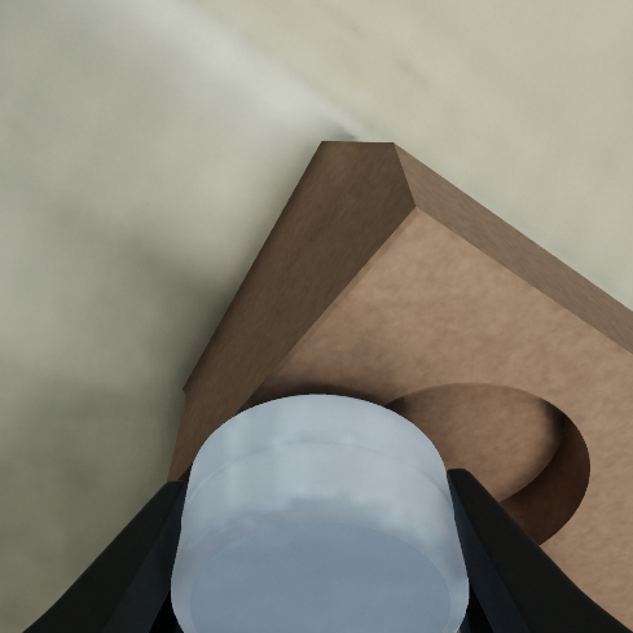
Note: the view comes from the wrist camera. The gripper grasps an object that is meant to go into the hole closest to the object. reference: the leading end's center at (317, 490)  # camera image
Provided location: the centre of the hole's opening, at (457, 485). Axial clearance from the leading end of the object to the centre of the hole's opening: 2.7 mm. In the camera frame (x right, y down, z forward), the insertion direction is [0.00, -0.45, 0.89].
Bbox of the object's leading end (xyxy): [190, 391, 446, 574]
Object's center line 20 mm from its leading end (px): (319, 610)
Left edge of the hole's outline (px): (328, 499)
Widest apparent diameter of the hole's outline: 263 px
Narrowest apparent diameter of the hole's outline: 187 px
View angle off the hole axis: 49°
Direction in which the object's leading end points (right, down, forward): [0.01, -0.46, 0.89]
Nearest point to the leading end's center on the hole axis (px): (460, 498)
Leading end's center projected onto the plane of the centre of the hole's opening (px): (317, 477)
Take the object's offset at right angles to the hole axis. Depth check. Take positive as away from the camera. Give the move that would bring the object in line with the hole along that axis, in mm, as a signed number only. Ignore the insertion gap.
+5
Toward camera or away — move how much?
5 mm away from the camera.
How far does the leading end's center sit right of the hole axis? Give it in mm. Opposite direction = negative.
-23
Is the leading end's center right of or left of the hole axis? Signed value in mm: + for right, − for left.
-23
